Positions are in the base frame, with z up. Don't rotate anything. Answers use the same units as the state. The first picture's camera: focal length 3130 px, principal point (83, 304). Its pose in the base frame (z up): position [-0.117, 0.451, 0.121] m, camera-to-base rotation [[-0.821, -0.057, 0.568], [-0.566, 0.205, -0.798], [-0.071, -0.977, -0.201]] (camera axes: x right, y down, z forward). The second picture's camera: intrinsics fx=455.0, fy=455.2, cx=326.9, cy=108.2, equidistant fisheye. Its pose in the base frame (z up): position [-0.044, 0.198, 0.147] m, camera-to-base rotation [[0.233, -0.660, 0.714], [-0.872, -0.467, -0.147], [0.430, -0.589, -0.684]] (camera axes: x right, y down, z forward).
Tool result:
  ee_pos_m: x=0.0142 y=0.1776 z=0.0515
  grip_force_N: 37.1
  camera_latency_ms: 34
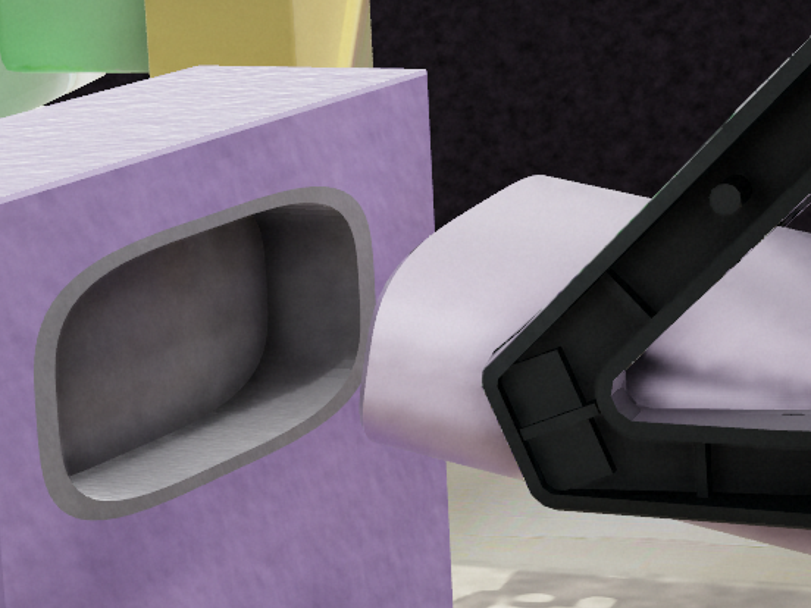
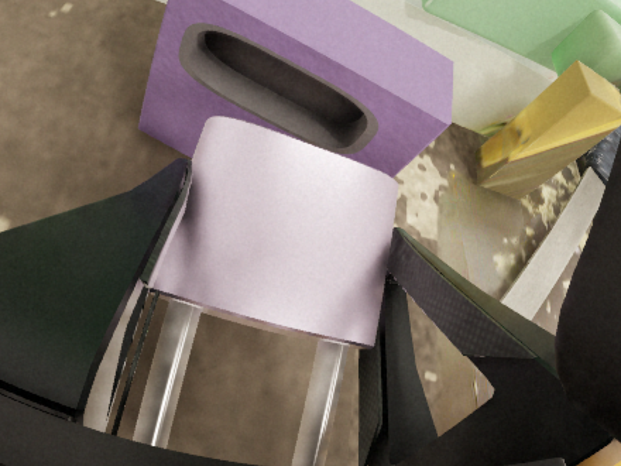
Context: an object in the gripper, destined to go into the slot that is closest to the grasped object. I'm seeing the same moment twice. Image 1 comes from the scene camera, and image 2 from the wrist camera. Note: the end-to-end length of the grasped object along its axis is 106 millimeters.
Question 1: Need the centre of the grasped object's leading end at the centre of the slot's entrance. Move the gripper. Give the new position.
x=0.0332 y=0.1912 z=0.0485
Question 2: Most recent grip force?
37.1 N
